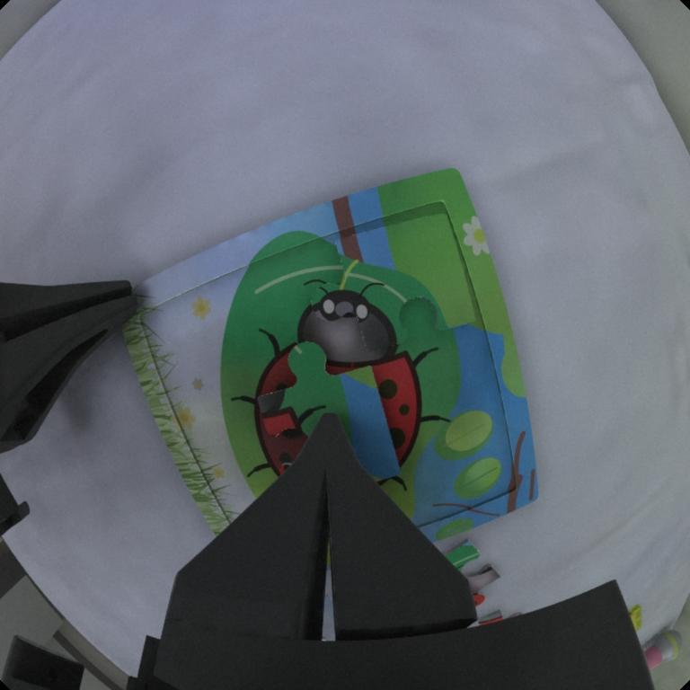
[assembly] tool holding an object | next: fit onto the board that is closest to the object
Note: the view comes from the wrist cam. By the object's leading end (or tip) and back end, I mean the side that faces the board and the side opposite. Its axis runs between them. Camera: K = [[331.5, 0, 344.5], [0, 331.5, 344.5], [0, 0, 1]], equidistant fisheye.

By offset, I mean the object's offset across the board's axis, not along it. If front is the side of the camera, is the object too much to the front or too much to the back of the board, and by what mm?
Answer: Too much to the back, 6 mm.
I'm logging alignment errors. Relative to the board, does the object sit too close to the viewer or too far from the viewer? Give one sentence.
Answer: It sits too far from the viewer.
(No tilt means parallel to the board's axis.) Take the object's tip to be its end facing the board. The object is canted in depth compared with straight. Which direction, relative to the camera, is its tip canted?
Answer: Away from the camera
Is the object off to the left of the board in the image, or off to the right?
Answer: It's off to the left.
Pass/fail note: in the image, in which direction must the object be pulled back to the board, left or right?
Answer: Right
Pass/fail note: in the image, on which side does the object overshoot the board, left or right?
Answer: Left
